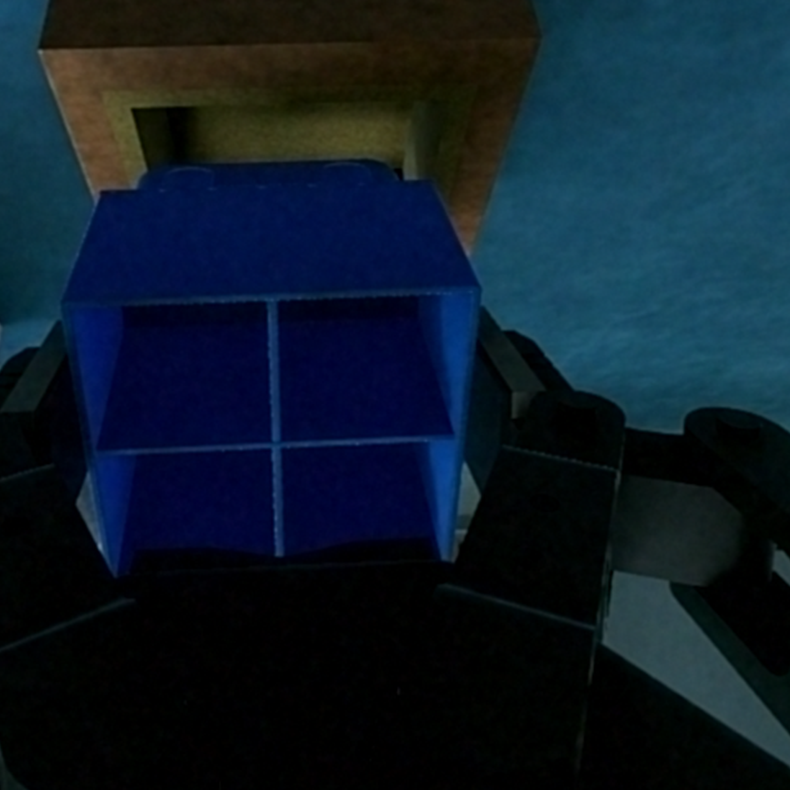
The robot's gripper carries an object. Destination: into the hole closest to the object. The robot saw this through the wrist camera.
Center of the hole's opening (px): (292, 194)
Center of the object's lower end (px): (270, 276)
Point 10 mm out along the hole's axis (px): (293, 229)
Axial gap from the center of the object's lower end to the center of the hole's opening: 23 mm
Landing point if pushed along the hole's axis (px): (269, 193)
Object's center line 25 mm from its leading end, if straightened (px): (270, 381)
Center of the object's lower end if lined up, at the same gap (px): (294, 277)

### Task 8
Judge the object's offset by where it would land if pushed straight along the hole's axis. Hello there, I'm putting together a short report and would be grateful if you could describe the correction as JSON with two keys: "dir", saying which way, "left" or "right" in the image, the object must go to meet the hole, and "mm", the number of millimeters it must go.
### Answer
{"dir": "right", "mm": 5}

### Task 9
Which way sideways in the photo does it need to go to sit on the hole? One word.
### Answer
right

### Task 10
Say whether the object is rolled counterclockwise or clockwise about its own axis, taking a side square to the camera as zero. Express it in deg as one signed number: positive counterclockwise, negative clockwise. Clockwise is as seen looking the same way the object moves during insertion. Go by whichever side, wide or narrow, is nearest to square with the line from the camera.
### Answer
-0.6

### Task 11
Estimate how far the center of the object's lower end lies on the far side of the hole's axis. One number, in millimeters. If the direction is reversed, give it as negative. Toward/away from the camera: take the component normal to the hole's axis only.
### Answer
-1

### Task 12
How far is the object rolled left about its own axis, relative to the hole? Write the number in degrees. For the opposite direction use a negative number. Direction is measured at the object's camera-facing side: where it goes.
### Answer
-1.0

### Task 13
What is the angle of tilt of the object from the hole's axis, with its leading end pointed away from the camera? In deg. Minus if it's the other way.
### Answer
28.1

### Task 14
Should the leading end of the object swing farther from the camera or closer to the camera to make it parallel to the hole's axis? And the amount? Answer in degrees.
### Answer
28.1 deg closer

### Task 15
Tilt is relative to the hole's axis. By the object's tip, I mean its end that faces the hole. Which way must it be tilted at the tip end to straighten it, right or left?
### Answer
right

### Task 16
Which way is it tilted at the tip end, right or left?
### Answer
left

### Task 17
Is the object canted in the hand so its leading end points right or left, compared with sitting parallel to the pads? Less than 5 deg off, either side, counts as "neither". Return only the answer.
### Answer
neither
